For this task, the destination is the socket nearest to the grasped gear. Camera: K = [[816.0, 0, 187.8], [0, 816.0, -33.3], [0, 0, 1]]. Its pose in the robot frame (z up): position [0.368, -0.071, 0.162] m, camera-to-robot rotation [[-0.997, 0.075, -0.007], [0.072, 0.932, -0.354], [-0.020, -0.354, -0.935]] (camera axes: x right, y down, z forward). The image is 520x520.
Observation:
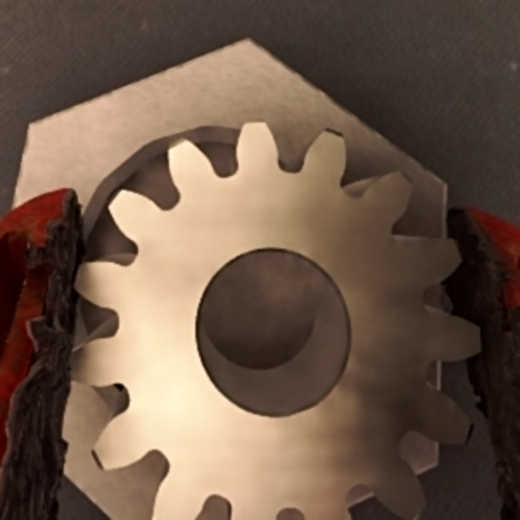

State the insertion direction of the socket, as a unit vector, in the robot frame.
[0.00, 0.00, -1.00]
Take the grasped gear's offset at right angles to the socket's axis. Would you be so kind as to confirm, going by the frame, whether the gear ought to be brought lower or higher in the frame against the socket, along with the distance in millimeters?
Higher, 2.8 mm
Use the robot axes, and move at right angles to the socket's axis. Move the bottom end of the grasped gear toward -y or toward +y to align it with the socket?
-y
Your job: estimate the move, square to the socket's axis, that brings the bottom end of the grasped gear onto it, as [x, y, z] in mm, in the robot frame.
[4.7, -3.2, 0.0]
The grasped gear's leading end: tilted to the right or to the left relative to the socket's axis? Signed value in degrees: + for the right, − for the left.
0.0
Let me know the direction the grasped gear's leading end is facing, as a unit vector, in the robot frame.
[0.00, -0.06, -1.00]
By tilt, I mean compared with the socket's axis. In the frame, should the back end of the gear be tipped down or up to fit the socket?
up
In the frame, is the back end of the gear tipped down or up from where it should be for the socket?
down
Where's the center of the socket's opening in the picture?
(218, 282)
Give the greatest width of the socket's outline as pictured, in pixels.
334
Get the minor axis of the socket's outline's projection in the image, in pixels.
309
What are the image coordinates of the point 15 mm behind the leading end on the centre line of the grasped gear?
(265, 318)
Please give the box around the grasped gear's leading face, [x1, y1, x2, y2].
[97, 140, 419, 489]
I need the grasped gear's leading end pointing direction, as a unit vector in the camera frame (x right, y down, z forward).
[0.02, 0.30, 0.95]
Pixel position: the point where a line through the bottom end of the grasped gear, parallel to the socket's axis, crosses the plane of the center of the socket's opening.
(254, 304)
